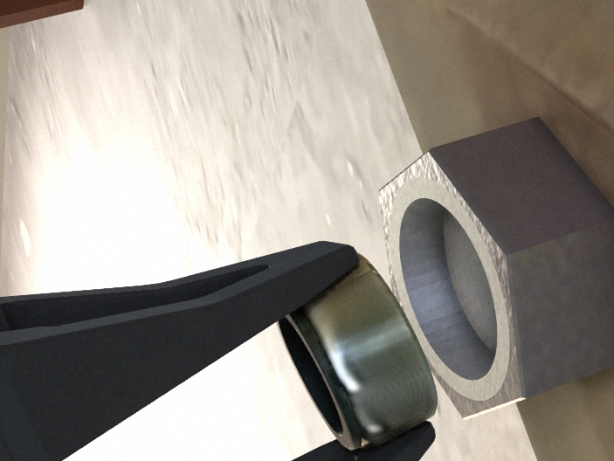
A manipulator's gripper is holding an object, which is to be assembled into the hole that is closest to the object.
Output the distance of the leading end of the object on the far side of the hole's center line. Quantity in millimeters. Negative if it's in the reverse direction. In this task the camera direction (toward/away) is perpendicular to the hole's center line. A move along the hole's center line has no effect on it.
-9.8

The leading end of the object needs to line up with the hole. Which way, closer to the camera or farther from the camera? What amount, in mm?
9.8 mm farther

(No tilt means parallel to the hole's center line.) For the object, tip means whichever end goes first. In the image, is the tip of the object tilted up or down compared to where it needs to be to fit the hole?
up

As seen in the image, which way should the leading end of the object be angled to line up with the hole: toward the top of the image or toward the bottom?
bottom

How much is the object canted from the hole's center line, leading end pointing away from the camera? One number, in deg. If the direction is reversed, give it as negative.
-11
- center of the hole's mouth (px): (446, 289)
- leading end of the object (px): (393, 331)
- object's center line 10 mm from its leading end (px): (347, 355)
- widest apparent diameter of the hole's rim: 190 px
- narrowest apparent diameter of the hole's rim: 81 px
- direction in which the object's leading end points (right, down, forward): [0.88, -0.44, 0.18]
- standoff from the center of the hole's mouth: 17.8 mm
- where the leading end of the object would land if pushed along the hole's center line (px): (473, 303)
